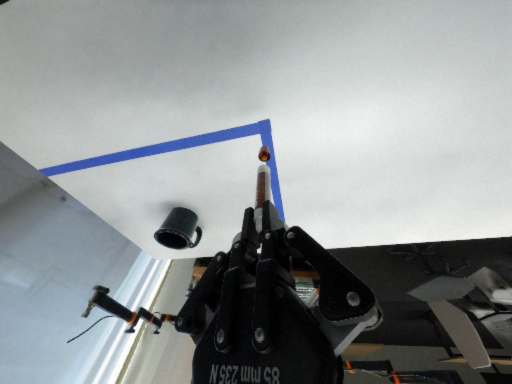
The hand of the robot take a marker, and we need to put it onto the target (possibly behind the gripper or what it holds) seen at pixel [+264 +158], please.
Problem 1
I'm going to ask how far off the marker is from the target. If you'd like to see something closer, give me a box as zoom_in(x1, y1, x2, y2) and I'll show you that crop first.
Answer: zoom_in(190, 120, 290, 220)
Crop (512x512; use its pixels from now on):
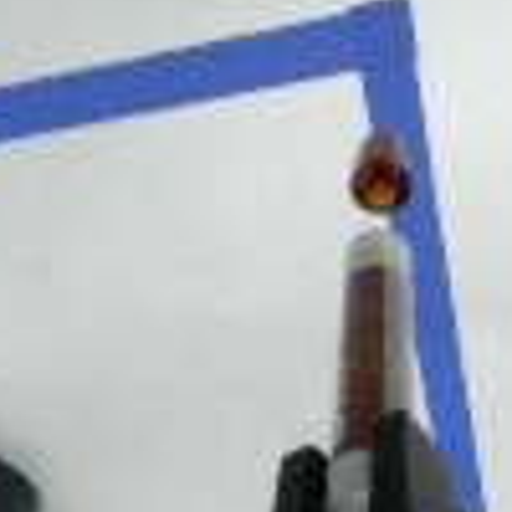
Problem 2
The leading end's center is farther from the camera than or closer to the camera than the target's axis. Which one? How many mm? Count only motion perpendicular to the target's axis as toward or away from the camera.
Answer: 2 mm farther
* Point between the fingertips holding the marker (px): [369, 459]
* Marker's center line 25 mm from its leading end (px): [376, 310]
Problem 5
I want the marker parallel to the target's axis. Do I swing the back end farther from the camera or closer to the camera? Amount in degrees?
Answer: 0.7° farther
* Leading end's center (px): [378, 255]
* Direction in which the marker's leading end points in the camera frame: [0.05, -0.65, 0.76]
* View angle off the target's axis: 29.6°
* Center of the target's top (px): [380, 196]
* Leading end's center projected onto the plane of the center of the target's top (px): [379, 201]
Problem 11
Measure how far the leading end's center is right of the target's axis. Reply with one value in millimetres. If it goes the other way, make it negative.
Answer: 0
